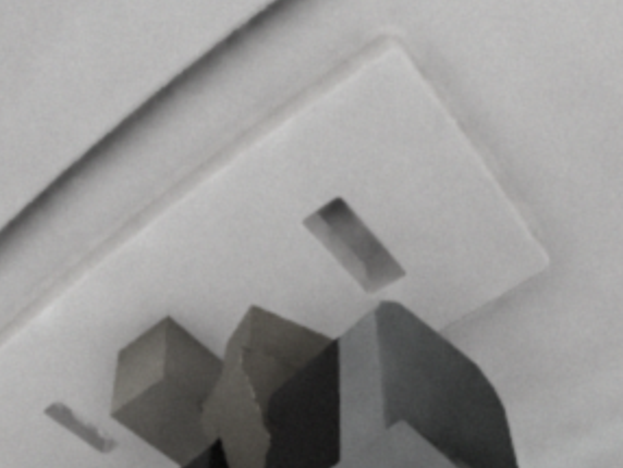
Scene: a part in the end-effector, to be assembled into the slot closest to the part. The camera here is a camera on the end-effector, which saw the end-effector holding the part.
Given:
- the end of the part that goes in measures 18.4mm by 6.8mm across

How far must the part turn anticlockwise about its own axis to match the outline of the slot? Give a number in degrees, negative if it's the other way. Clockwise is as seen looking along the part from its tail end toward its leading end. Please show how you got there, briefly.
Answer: Across its leading end, its midline runs from [238, 324] to [375, 382]
Matched to the slot, that would run from [259, 304] to [354, 399]
So it's rolled about 24° anticlockwise
Answer: -24
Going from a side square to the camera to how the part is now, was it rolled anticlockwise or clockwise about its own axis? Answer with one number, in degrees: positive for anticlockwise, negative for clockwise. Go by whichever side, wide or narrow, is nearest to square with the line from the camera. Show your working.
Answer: Across its leading end, its midline runs from [238, 324] to [375, 382]
Square to the camera, that would run from [230, 355] to [388, 354]
So it's rolled about 30° clockwise
Answer: -30
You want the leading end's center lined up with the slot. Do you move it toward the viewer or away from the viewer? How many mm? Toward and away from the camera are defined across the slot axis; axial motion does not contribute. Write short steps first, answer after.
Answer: Leading end at [309, 354], slot at [355, 249]
Gap along the axis ≈ 37.9 mm
Pushed straight in, it lands at [290, 192]
Its miss has a component of 66.7 px toward the viewer
Scale that way ≈ 5.33 px/mm
Offset = 66.7 / 5.33 = 12.5 mm
Answer: Away, 12.5 mm
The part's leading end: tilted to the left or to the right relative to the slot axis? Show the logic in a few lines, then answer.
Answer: Leading end at [309, 354]
10 mm back along its center line: [309, 415]
If it were straight, that would be at [316, 415]
The difference has a component of 6.4 px to the left
At about 9.26 px/mm, that's 6.4 / 9.26 = 0.7 mm
Its tail end leans asin(0.7 / 10) = 4° that way, so its leading end points to the right
Answer: Right
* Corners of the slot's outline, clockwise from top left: [300, 222], [339, 196], [407, 275], [370, 297]
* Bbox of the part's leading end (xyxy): [225, 304, 391, 400]
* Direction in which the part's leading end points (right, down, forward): [-0.02, -0.73, 0.68]
